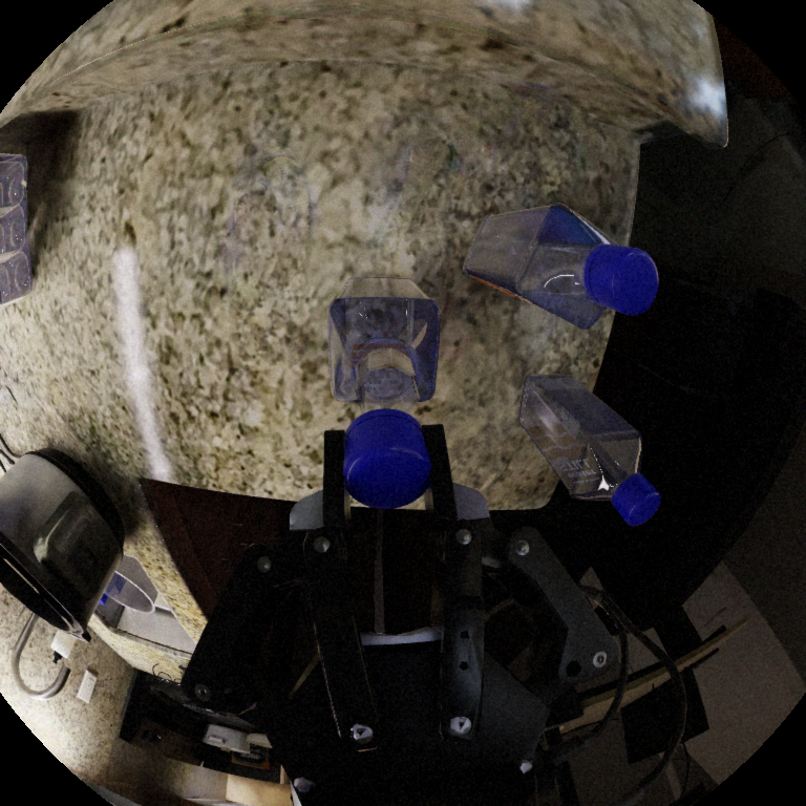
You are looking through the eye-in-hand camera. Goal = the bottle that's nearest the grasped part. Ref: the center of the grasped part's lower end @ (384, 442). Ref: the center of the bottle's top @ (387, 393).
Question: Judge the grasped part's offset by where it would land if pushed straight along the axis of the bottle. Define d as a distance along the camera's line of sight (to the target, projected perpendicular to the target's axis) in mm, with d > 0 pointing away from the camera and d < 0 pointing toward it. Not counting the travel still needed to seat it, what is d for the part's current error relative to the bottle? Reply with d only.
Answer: 15.9
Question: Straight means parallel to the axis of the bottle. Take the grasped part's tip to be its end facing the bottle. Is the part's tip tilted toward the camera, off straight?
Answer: Yes.
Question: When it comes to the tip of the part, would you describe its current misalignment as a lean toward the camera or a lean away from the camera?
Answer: Toward
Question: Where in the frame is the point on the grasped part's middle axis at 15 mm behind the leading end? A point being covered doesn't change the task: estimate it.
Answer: (386, 468)
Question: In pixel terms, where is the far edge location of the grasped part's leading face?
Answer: (387, 471)
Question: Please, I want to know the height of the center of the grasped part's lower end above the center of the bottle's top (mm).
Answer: 10.4
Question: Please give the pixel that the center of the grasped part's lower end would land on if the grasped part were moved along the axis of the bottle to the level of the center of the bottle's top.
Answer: (383, 429)
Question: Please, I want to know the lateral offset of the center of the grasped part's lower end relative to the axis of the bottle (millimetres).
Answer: 16.1
